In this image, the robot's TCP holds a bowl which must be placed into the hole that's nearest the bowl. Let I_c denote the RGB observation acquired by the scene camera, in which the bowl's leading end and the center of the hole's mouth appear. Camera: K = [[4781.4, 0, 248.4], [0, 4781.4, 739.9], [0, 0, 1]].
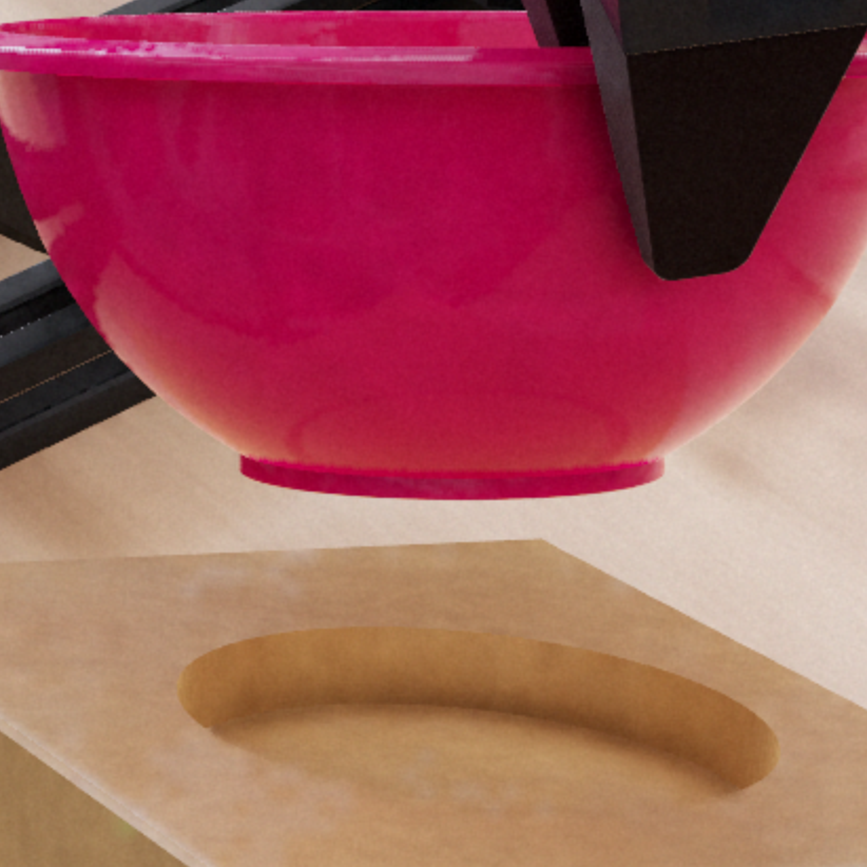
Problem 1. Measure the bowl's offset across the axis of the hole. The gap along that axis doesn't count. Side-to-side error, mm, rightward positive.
-6.3 mm
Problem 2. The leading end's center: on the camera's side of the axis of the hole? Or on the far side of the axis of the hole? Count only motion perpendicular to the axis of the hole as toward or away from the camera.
far side
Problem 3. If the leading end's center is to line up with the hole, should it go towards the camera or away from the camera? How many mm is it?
towards, 7.7 mm
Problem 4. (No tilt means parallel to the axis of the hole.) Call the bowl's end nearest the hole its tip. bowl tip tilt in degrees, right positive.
6
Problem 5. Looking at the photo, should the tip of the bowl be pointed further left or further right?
It should be pointed further left.
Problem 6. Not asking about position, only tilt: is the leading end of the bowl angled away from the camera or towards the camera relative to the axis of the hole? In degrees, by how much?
towards, 6 deg
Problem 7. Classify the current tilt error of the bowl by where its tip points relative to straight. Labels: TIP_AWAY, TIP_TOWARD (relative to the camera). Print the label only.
TIP_TOWARD
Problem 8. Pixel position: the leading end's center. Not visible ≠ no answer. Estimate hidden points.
(451, 471)
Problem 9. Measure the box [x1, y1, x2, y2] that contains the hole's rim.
[177, 627, 780, 812]
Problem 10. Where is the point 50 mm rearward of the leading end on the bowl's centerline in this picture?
(455, 44)
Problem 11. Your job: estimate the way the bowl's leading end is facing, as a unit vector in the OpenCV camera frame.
[0.00, 0.98, 0.19]
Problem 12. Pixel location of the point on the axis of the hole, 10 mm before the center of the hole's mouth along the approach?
(487, 633)
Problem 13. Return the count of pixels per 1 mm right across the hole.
8.5
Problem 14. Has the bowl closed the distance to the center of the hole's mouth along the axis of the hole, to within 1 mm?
no
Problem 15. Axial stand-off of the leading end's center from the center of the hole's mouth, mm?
27.1 mm
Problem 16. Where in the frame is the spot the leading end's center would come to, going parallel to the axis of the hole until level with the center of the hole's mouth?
(427, 690)
